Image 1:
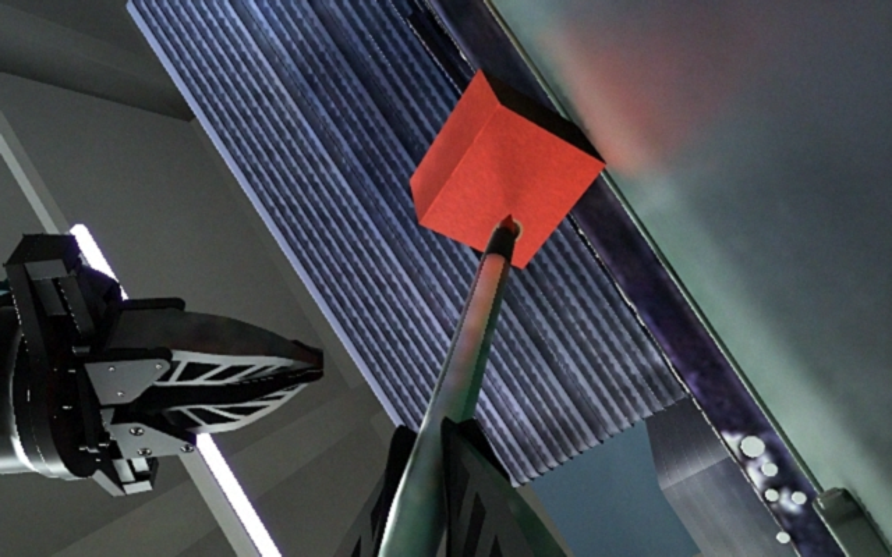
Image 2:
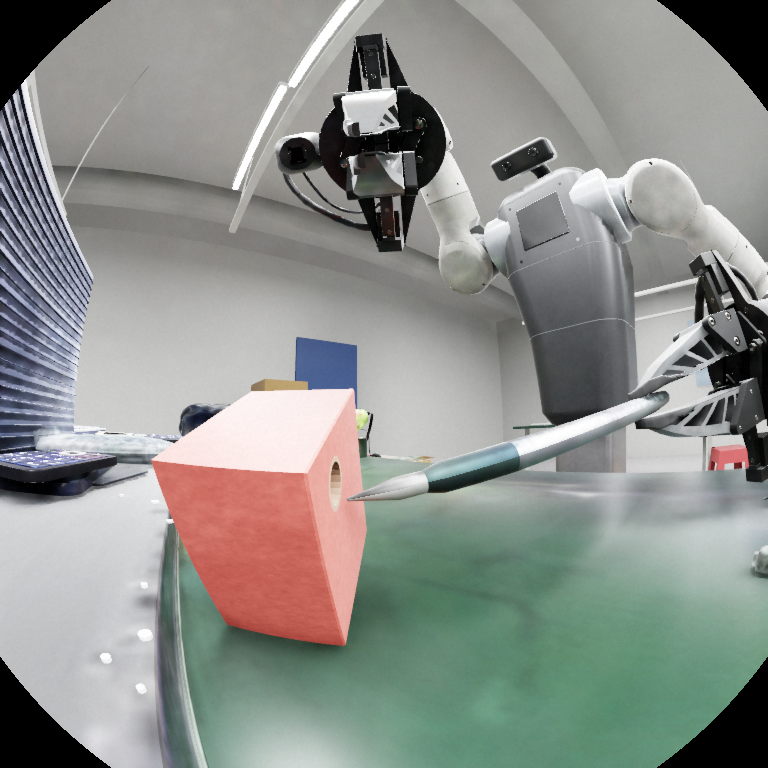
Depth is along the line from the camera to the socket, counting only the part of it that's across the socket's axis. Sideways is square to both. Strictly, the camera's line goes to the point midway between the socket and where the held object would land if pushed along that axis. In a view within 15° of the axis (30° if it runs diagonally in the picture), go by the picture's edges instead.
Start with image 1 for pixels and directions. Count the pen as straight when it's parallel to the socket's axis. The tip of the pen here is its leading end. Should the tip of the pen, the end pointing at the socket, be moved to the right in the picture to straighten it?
No
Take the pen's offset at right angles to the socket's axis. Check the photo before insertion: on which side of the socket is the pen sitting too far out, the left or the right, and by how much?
The right, 3.8 mm
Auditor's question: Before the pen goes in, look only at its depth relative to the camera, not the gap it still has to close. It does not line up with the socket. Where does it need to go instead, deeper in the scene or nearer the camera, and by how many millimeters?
Deeper in the scene, 8.5 mm
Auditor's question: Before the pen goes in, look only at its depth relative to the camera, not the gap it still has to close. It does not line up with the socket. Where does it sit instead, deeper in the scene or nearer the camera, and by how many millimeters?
Nearer the camera, 8.5 mm
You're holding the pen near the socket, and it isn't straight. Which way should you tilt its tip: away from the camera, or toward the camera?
toward
